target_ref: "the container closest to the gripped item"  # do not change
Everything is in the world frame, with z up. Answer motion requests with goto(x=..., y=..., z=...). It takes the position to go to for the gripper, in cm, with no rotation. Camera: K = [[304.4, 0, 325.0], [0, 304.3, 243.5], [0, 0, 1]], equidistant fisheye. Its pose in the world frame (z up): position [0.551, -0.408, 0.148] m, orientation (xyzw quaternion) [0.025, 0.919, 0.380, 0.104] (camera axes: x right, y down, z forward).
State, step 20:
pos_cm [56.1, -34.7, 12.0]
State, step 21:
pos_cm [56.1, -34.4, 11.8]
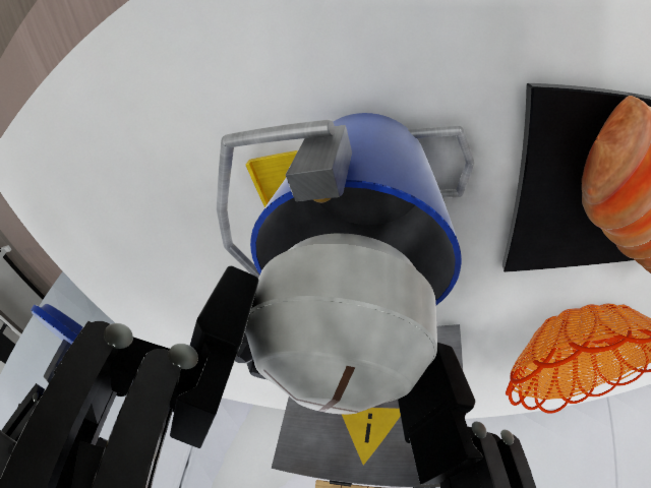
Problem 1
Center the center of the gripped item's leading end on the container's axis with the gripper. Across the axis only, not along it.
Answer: goto(x=56.1, y=-33.6, z=11.8)

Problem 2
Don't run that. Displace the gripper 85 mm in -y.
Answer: goto(x=56.1, y=-42.9, z=11.8)
